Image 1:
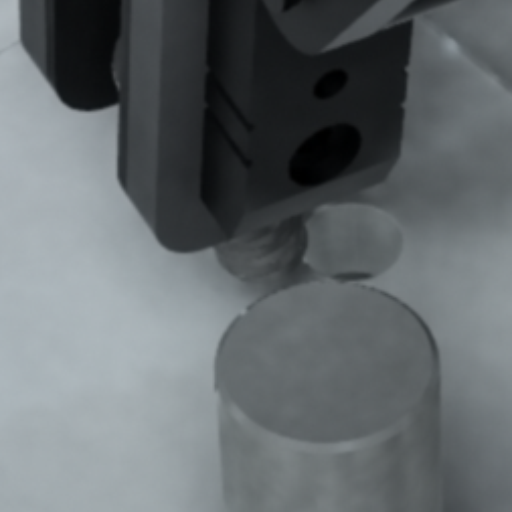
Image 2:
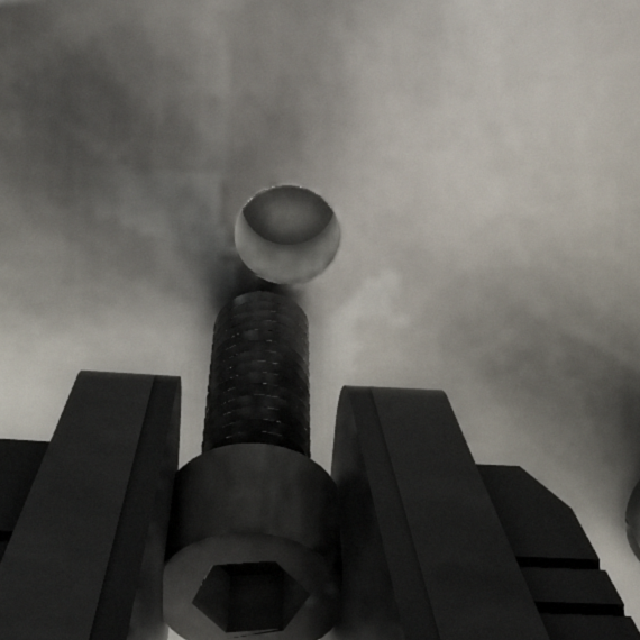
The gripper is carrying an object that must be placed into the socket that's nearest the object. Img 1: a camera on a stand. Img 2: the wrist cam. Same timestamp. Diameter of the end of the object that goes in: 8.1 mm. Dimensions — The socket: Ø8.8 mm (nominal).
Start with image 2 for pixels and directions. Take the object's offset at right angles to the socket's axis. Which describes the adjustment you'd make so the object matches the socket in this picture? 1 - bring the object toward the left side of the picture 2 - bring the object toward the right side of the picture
2
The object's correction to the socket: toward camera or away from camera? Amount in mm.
Toward camera, 7.8 mm.
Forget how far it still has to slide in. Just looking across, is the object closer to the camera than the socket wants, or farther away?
farther away
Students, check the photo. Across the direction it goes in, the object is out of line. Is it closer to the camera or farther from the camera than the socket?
Farther
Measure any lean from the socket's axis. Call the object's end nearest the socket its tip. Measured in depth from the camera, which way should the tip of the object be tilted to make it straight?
Away from the camera
